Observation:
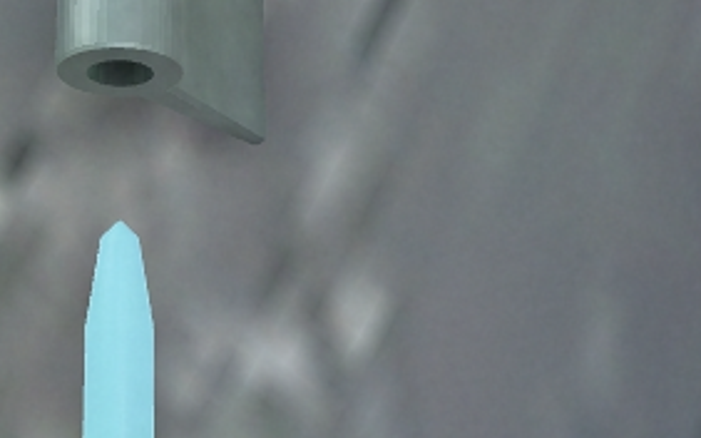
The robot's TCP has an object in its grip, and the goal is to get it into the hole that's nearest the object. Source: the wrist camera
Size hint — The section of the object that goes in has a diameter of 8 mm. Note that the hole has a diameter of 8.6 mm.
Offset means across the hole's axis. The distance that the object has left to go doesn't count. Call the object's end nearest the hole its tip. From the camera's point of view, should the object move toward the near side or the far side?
Toward the far side.
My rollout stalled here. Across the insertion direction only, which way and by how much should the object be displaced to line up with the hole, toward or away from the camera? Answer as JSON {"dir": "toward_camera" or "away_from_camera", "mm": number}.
{"dir": "away_from_camera", "mm": 4}
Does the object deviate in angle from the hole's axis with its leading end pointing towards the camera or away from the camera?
Towards
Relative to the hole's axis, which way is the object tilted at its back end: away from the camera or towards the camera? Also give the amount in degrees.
5 degrees away
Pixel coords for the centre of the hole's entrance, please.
x=120, y=73
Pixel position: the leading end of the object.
x=119, y=219
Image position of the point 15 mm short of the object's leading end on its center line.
x=119, y=345
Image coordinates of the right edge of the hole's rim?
x=154, y=74
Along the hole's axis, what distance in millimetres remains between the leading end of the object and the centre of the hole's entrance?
20 mm
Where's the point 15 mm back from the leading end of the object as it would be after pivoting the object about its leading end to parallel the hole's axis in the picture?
x=118, y=345
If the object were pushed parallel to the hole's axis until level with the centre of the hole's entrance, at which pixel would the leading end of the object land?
x=122, y=62
